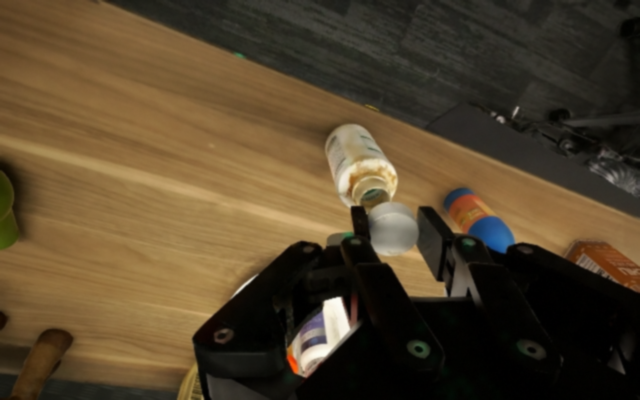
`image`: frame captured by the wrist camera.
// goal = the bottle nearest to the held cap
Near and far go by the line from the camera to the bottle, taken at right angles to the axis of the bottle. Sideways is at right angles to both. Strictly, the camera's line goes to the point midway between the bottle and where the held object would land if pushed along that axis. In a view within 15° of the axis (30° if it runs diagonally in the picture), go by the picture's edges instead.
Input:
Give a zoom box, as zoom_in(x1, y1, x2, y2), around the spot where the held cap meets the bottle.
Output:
zoom_in(340, 130, 480, 270)
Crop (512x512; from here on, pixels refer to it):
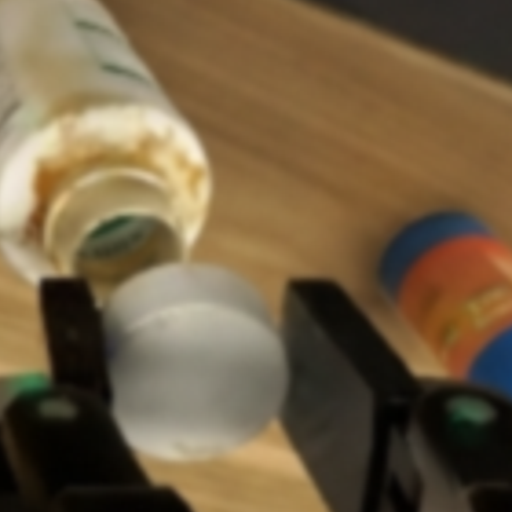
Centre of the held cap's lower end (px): [179, 341]
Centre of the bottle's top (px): [128, 262]
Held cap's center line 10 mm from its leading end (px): [192, 382]
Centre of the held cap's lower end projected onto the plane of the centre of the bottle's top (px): [124, 227]
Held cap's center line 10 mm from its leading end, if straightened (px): [199, 384]
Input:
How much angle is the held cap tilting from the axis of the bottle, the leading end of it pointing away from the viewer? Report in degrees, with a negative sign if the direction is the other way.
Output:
+4
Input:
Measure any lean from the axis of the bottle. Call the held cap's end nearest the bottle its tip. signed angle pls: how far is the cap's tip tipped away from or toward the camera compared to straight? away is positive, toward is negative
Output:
+4°
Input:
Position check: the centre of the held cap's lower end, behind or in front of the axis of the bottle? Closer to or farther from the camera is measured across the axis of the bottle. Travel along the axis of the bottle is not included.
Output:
In front
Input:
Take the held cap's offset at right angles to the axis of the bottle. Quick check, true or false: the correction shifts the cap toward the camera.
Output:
False
